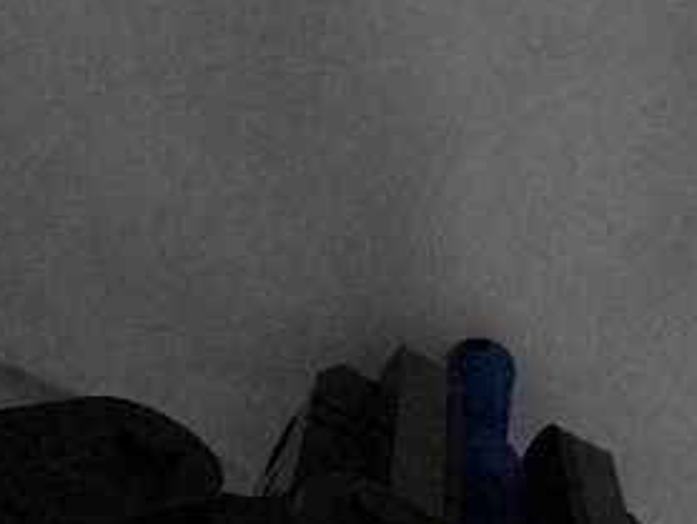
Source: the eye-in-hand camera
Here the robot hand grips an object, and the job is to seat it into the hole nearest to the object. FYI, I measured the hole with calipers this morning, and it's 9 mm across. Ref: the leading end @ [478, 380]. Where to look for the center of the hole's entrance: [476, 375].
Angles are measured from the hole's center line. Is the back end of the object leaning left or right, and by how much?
Left, 13.8°

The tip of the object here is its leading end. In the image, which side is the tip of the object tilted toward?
Right

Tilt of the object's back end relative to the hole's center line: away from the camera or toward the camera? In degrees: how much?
1.0° away

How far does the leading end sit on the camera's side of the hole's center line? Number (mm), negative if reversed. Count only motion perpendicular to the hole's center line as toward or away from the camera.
0.0
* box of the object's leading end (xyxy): [443, 349, 513, 411]
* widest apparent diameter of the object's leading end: 70 px
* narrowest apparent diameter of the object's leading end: 61 px
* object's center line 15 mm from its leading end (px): [467, 448]
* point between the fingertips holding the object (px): [455, 501]
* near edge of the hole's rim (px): [463, 341]
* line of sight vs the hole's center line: 24.5°
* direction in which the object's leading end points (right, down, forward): [0.10, -0.46, 0.88]
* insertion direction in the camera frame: [-0.12, -0.38, 0.92]
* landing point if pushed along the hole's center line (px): [476, 375]
